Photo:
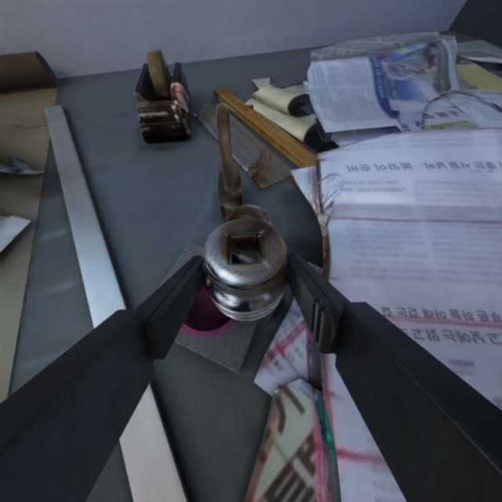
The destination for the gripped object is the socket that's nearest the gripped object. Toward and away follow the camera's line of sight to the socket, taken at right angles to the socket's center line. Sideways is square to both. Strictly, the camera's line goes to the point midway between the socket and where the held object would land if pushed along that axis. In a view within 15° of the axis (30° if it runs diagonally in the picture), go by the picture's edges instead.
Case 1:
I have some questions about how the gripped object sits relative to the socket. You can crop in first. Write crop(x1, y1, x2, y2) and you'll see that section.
crop(130, 210, 370, 450)
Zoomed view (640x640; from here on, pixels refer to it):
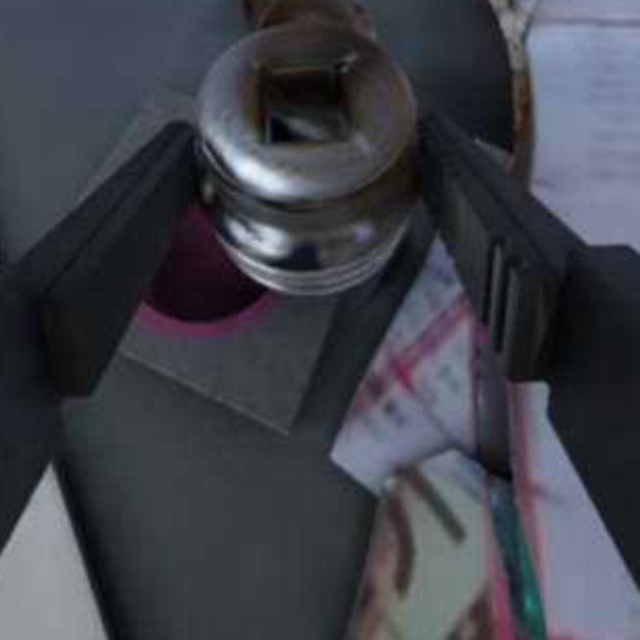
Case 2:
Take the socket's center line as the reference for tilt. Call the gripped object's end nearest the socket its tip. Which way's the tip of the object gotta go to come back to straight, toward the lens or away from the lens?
Away
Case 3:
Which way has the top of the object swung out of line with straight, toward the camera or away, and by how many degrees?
Away from the camera, 4°
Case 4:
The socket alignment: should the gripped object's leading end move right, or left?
left
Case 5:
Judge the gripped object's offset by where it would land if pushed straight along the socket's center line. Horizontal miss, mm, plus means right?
26 mm
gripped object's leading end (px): (310, 194)
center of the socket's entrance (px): (207, 231)
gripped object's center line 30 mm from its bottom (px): (306, 126)
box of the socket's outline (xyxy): [122, 154, 291, 322]
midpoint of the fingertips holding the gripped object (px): (308, 147)
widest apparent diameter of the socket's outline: 177 px
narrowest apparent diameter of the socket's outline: 159 px
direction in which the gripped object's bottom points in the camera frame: [0.00, 0.53, 0.85]
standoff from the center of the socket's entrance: 25 mm
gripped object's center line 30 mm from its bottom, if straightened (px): (310, 136)
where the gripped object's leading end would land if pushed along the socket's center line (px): (310, 225)
